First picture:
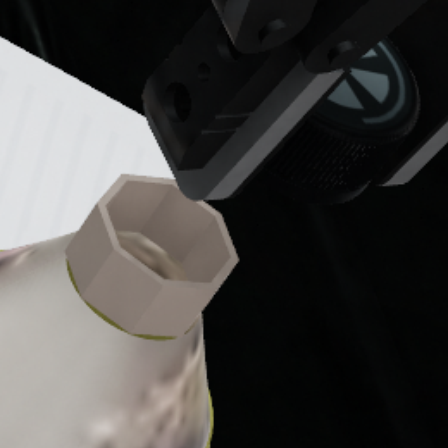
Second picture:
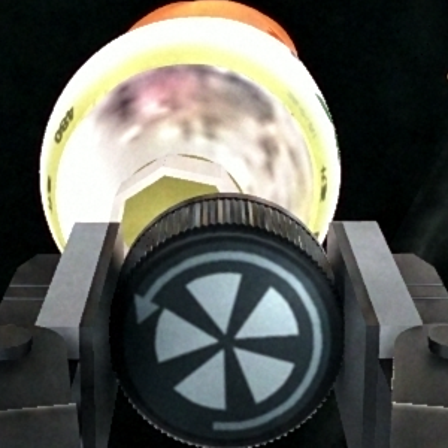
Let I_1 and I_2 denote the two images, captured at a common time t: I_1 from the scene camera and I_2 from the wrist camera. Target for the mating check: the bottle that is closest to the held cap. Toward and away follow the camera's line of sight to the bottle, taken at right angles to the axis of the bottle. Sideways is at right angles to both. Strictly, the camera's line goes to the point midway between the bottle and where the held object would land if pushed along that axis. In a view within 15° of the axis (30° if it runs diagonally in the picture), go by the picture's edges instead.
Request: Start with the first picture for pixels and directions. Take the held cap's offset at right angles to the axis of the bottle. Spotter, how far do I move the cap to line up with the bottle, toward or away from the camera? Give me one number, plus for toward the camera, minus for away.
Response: +6.0 mm
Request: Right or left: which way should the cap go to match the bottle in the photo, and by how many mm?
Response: Left, 6.1 mm
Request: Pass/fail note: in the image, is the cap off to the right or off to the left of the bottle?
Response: Off to the right
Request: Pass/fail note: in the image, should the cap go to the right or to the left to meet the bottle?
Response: To the left
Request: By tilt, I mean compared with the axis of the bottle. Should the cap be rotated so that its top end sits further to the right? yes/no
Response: no
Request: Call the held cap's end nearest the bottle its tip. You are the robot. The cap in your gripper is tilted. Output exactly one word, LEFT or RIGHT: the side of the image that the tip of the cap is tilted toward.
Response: LEFT
